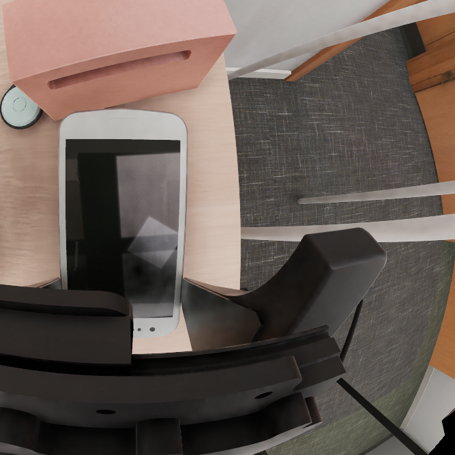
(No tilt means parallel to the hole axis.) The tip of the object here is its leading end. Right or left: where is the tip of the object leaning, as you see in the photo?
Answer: right
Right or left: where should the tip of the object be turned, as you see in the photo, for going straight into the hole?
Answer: left
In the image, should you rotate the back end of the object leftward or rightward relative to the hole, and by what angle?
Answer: Rightward, 14°
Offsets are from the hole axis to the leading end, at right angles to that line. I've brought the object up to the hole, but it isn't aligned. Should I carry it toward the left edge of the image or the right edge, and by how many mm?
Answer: The right edge, 3 mm
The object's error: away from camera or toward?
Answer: Away from the camera.
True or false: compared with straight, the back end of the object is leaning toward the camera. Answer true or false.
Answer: false
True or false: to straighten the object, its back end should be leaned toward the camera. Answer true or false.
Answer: true
